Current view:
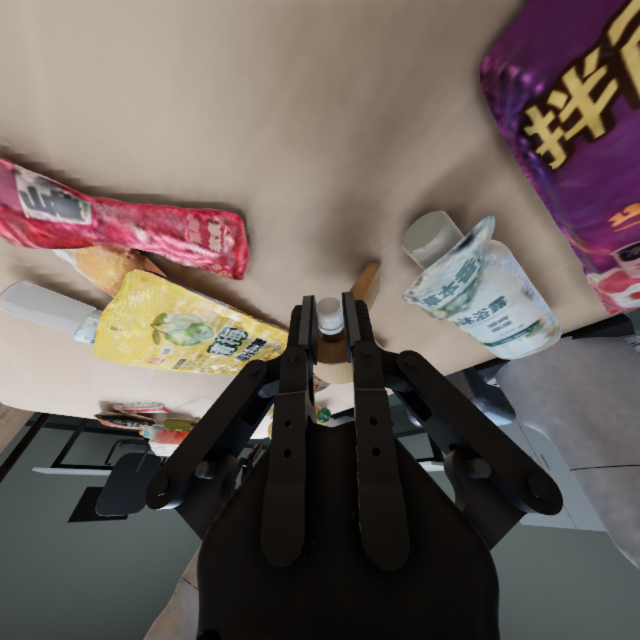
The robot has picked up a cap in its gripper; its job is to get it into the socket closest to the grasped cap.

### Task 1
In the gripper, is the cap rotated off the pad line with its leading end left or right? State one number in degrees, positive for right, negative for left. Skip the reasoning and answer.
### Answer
-0.1
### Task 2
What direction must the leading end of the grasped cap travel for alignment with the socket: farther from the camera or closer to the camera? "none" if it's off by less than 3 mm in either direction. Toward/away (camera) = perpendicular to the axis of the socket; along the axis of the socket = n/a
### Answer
farther
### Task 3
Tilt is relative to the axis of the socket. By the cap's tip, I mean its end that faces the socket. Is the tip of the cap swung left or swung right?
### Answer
It's swung left.
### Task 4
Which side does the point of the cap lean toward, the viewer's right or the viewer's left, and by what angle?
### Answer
The viewer's left, 3.8°
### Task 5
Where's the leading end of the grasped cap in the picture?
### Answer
[331, 324]
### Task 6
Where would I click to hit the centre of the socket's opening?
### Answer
[334, 330]
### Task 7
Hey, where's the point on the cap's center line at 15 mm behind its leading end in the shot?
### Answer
[329, 308]
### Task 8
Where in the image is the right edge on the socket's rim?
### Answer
[348, 327]
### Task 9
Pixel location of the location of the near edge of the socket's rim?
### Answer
[336, 342]
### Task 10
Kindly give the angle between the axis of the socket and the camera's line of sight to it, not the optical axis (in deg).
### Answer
36.9°
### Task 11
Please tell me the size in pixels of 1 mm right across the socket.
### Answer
1.4
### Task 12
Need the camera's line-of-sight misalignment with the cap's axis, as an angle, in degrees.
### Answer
40.4°
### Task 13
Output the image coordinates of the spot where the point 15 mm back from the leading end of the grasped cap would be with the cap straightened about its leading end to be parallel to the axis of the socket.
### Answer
[327, 309]
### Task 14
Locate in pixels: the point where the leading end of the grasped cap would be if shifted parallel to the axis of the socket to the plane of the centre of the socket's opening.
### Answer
[334, 337]
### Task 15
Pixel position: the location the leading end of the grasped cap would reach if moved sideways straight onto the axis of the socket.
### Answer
[331, 317]
